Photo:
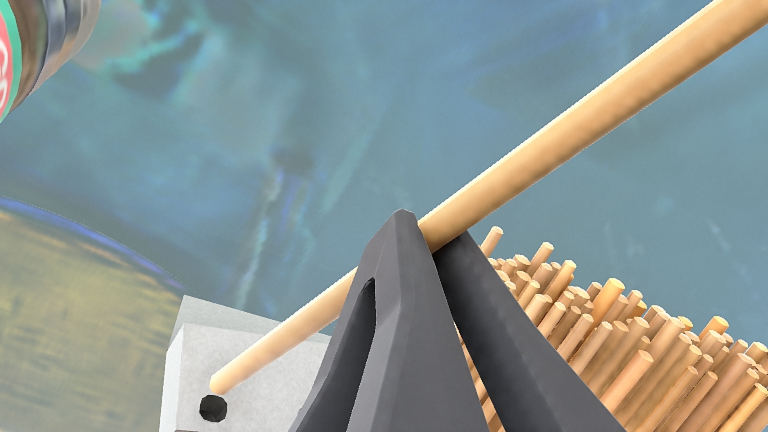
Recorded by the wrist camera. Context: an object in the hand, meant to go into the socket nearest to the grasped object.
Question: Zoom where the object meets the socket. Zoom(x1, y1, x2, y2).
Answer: zoom(150, 302, 280, 432)
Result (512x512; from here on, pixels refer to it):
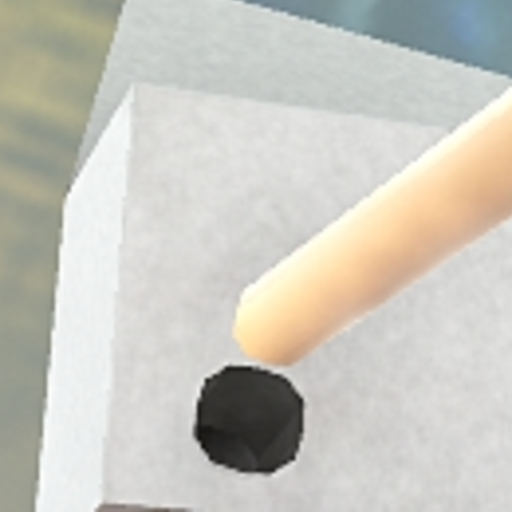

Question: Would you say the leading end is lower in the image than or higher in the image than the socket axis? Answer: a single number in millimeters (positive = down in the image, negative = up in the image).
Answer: -1.5

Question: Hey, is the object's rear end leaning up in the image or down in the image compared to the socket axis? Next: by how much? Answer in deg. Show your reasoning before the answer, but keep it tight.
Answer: Leading end at (274, 324)
50 mm back along its center line: (486, 172)
If it were straight, that would be at (479, 55)
The difference has a component of 108.3 px down in the image
At about 12.62 px/mm, that's 108.3 / 12.62 = 8.6 mm
Its rear end leans asin(8.6 / 50) = 10° that way, so its leading end points up in the image
Answer: 10° down

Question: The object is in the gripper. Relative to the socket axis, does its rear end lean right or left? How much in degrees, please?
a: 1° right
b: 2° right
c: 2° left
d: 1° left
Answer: b

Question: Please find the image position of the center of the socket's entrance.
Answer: (250, 419)

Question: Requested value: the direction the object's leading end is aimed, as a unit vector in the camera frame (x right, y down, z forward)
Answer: [-0.46, 0.38, 0.80]

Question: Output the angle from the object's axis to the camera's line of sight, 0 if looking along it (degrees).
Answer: 20

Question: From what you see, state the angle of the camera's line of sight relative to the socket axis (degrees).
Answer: 26

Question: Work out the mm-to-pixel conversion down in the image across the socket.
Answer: 11.0

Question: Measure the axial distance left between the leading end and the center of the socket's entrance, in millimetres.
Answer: 16.5

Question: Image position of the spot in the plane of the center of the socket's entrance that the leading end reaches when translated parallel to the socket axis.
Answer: (218, 397)
